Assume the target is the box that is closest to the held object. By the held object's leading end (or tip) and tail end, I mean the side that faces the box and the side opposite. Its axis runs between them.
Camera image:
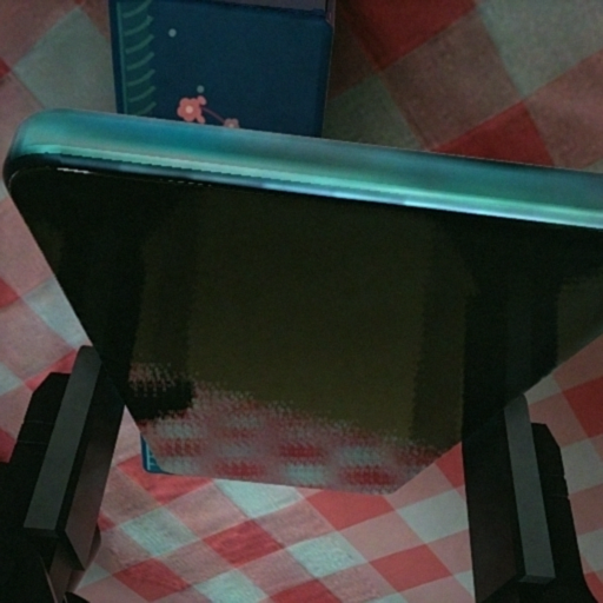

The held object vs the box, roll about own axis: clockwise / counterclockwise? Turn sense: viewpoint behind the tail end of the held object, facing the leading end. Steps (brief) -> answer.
Across its leading end, its midline runs from (119, 363) to (477, 400)
Matched to the box, that would run from (120, 365) to (479, 398)
So it's rolled about 2° clockwise
So: Clockwise
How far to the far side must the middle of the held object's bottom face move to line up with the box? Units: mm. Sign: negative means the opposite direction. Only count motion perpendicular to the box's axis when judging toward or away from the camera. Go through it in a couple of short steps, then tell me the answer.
Leading end at (300, 382), box at (215, 298)
Gap along the axis ≈ 51.8 mm
Pushed straight on, it lands at (309, 253)
Its miss has a component of 60.1 px to the near side
Scale that way ≈ 2.96 px/mm
Offset = 60.1 / 2.96 = 20.3 mm
So: 20.3
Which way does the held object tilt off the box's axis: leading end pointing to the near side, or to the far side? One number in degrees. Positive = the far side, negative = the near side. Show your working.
If it were straight, the held object would be seen about 42° from end-on
It's seen about 71° from end-on
Its tail end leans 71 - 42 = 29° to the far side, so its leading end points to the near side
So: -29
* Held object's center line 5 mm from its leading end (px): (298, 404)
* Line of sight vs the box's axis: 36 deg
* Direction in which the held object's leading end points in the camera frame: [0.08, -0.90, 0.43]
